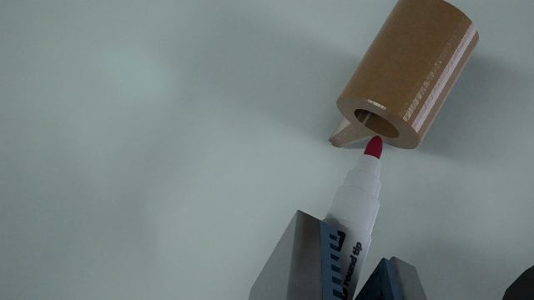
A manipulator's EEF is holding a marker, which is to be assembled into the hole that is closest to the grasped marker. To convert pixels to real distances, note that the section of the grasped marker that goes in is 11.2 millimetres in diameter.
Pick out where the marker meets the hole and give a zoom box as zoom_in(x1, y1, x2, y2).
zoom_in(190, 50, 440, 300)
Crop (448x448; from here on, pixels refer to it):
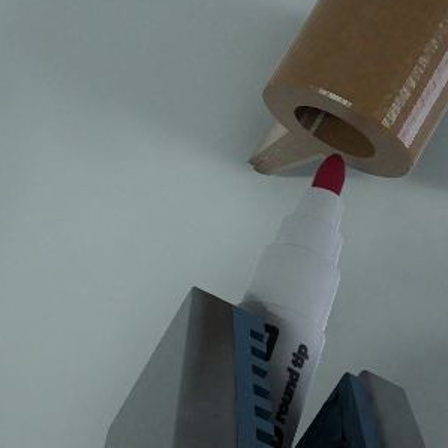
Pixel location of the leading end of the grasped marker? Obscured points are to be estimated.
x=337, y=155
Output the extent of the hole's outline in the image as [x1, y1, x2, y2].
[294, 105, 375, 157]
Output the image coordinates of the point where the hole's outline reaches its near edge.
x=341, y=118
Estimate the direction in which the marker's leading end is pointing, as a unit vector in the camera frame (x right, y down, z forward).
[0.37, -0.83, 0.43]
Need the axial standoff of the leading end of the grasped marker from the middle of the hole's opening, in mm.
2.8 mm
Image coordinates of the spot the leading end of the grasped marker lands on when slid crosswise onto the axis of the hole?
x=324, y=148
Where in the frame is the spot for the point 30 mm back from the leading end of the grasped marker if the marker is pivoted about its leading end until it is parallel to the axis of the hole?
x=229, y=337
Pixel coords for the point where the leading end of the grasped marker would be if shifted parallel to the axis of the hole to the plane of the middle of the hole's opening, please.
x=347, y=139
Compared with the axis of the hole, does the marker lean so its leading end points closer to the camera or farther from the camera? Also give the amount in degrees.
farther, 14°
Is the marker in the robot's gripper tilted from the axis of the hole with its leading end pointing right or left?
left
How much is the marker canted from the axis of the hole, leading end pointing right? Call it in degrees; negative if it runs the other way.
-10
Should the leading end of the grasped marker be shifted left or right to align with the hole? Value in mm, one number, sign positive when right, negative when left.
-2.1
